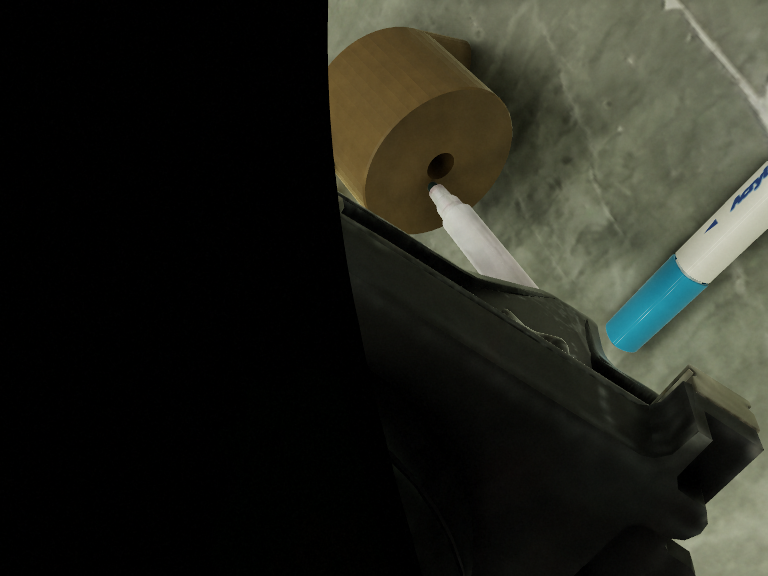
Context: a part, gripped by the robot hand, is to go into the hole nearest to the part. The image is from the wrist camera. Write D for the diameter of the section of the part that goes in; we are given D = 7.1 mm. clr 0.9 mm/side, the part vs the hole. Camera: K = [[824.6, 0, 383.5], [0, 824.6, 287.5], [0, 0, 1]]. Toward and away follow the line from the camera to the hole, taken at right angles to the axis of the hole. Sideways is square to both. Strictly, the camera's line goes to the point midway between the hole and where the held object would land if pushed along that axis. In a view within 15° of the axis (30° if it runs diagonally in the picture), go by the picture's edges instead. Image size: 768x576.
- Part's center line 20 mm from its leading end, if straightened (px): (468, 226)
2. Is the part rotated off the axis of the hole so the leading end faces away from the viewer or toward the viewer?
Away
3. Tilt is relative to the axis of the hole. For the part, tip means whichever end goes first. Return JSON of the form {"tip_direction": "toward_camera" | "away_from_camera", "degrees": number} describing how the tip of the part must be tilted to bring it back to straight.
{"tip_direction": "toward_camera", "degrees": 2}
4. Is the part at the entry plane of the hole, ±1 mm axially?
Yes
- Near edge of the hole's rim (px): (433, 158)
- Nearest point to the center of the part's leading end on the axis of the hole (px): (441, 167)
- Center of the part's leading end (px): (430, 183)
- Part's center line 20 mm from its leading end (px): (464, 226)
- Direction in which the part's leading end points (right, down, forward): [-0.43, -0.65, 0.62]
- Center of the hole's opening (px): (440, 166)
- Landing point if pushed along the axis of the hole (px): (429, 182)
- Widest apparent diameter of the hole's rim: 32 px
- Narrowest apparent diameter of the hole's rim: 20 px
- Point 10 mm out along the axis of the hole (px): (459, 186)
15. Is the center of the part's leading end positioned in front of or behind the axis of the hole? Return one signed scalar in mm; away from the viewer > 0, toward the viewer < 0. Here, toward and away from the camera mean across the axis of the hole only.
2
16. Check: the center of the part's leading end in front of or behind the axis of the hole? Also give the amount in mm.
Behind, 2 mm
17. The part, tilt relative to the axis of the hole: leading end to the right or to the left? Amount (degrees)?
Right, 2 degrees
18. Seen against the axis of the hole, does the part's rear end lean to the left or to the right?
Left
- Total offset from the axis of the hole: 6 mm
